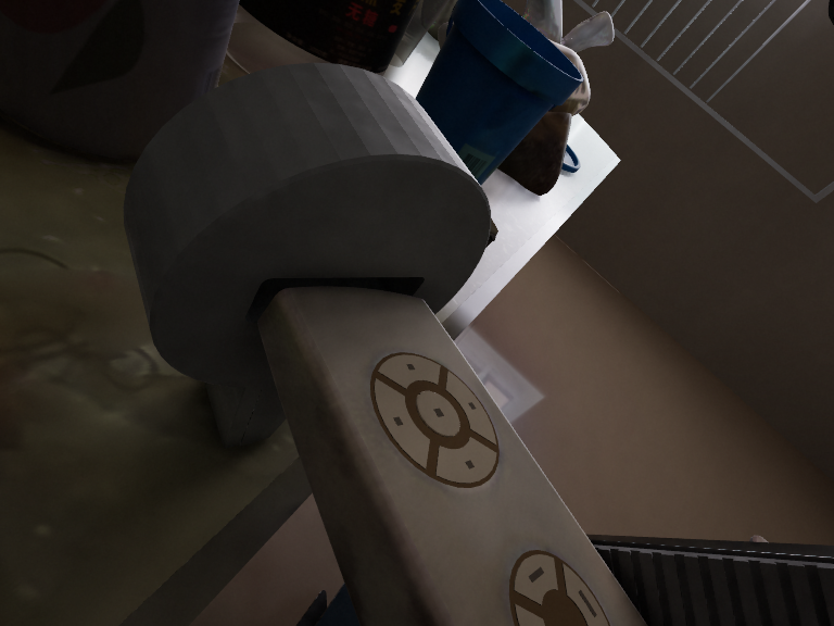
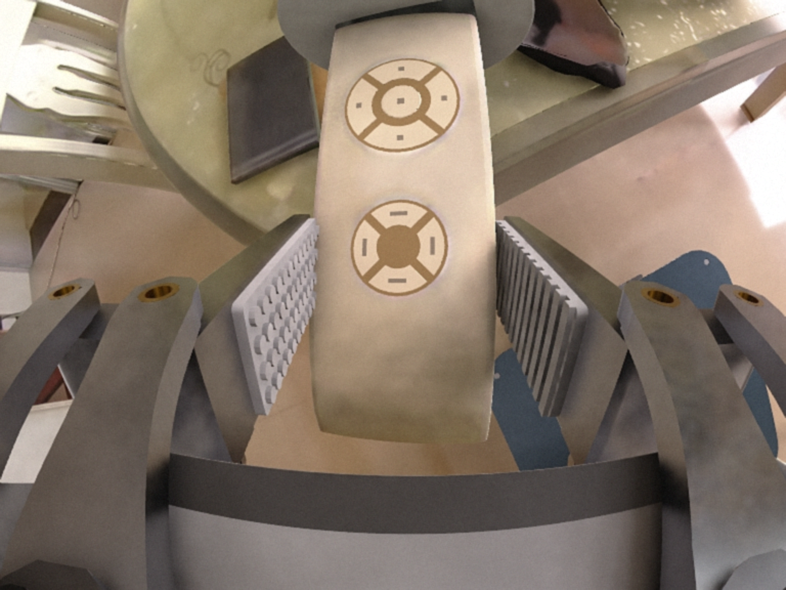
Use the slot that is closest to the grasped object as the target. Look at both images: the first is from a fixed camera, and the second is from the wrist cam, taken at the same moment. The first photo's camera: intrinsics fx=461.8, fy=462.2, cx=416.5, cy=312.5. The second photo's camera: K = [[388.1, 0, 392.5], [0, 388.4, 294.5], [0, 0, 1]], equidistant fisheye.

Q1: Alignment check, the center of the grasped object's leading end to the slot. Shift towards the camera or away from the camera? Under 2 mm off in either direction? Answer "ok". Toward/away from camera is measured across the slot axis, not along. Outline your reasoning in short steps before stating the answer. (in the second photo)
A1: The second photo: leading end at (406, 26), slot at (406, 22)
The first photo: leading end at (347, 303), slot at (343, 297)
Let g be the gap along the axis, d the offset away from the second photo's camera, and s the offset to the right in the second photo
s ≈ -0.1 mm
In the second photo it looks 1.4 mm out along the axis: 0.75 g + 0.67 d = 1.4
In the first photo it looks 0.2 mm across the axis (right is positive): -0.83 d + 0.56 s = 0.2
Solving: g = 2.1 mm, d = -0.3 mm
Answer: ok

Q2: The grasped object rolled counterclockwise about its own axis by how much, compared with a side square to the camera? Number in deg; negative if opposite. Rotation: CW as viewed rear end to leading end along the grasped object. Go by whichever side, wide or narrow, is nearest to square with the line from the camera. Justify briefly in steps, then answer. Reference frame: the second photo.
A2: Across its leading end, its midline runs from (355, 33) to (459, 22)
Square to the camera, that would run from (353, 27) to (458, 28)
So it's rolled about 10° counterclockwise
Answer: 10

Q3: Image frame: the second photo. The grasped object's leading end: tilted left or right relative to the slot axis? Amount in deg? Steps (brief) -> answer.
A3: Leading end at (406, 26)
50 mm back along its center line: (406, 149)
If it were straight, that would be at (408, 152)
The difference has a component of 2.7 px left
At about 3.39 px/mm, that's 2.7 / 3.39 = 0.8 mm
Its rear end leans asin(0.8 / 50) = 1° that way, so its leading end points right
Answer: right, 1°

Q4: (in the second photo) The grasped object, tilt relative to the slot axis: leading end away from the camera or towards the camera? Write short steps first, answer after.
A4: If it were straight, the grasped object would be seen about 49° from end-on
It's seen about 47° from end-on
Its rear end leans 49 - 47 = 2° towards the camera, so its leading end points away from the camera
Answer: away

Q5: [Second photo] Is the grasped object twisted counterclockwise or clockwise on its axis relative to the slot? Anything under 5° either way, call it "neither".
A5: clockwise

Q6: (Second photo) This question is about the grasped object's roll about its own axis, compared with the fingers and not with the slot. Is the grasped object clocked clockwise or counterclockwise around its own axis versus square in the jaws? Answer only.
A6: counterclockwise
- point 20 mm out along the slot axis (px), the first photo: (374, 361)
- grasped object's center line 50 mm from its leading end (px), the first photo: (440, 483)
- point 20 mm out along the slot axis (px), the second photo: (407, 65)
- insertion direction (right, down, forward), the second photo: [0.00, -1.00, 0.03]
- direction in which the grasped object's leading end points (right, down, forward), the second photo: [0.01, -1.00, 0.06]
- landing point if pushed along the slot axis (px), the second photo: (405, 22)
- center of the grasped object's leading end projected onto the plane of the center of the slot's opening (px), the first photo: (344, 297)
